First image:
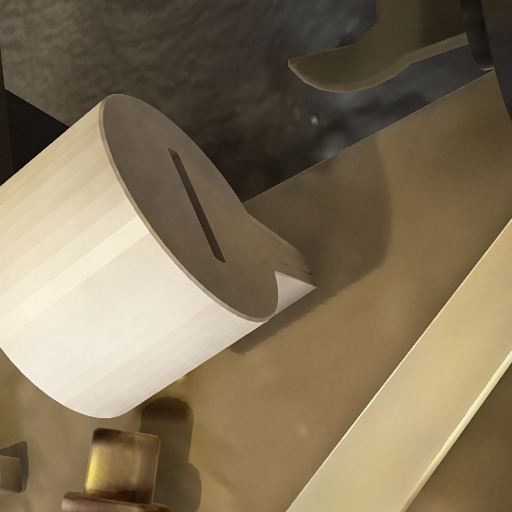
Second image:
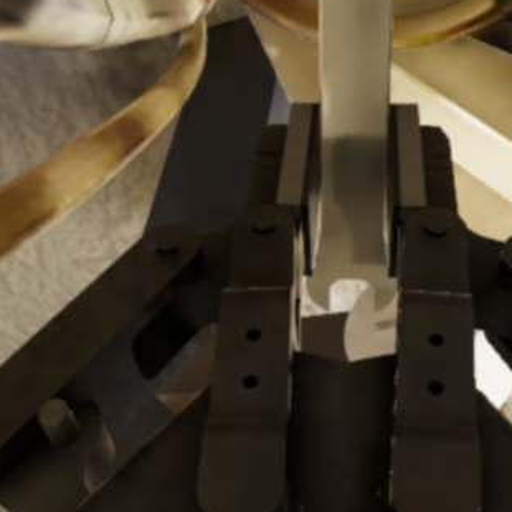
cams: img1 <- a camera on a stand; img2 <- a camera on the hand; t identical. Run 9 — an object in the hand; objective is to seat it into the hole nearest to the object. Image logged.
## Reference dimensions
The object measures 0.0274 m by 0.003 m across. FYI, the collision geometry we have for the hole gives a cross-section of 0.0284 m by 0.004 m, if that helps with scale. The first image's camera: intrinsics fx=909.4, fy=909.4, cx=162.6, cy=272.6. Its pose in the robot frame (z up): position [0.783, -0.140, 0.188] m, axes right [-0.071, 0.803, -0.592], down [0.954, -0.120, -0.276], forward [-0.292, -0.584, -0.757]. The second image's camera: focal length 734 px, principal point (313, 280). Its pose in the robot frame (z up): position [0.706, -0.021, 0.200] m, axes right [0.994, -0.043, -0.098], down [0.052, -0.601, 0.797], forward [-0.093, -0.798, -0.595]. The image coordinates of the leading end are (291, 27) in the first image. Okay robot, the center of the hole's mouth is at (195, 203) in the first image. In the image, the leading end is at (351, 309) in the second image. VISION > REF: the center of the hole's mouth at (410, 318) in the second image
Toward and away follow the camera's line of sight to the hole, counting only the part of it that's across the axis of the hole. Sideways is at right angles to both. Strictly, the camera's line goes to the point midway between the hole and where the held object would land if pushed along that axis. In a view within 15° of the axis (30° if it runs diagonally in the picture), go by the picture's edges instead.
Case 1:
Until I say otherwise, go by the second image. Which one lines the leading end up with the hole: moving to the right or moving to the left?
Right
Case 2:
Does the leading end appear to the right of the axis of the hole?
No
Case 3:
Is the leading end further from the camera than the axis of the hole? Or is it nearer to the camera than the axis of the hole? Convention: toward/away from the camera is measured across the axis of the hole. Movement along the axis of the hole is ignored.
Nearer
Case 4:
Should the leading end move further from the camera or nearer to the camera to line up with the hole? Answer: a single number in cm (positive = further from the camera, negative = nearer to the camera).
1.38
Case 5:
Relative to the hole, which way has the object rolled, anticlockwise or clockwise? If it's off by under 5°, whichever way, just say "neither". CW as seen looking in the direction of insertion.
neither
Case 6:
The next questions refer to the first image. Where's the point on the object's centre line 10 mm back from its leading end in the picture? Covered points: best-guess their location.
(348, 12)
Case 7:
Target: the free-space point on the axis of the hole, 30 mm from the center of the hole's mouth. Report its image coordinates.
(320, 110)
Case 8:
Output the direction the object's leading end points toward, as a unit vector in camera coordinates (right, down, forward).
[-0.85, 0.09, 0.52]
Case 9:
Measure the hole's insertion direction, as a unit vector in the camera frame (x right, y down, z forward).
[-0.75, 0.54, 0.39]
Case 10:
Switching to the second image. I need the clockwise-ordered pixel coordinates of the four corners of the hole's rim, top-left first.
(374, 322), (448, 304), (448, 314), (374, 332)
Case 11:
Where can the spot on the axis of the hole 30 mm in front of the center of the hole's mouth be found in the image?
(373, 270)
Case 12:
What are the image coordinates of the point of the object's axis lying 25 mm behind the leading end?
(352, 253)
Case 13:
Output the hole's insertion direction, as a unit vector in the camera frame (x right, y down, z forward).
[0.49, 0.56, 0.67]
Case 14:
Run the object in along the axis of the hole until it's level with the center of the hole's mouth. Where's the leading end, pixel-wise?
(399, 366)
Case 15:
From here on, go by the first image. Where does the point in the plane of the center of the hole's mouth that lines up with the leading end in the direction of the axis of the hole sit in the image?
(131, 154)
